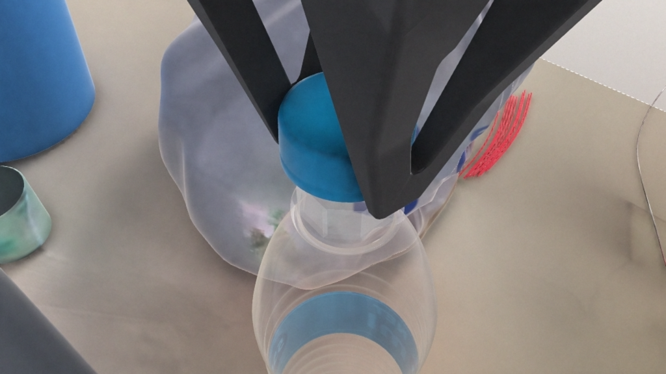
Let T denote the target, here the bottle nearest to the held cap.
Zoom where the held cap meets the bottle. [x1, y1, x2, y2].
[260, 60, 470, 270]
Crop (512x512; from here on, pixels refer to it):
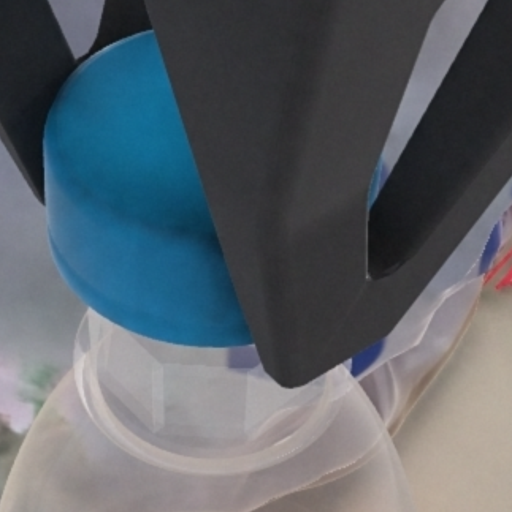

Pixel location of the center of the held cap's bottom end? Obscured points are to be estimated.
[208, 227]

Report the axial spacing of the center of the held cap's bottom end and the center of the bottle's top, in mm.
6 mm

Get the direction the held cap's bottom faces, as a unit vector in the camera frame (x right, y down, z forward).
[-0.02, 0.65, 0.76]

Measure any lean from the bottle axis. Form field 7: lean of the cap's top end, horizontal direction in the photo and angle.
Right, 2°

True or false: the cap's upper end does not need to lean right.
true

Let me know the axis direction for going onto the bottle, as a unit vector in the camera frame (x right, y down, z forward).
[0.00, 0.64, 0.77]

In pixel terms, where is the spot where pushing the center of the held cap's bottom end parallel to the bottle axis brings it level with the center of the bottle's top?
[207, 268]

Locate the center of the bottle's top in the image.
[213, 280]

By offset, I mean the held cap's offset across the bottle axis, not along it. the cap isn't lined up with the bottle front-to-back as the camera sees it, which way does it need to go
forward, toward the camera

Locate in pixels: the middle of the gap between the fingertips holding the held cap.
[205, 266]
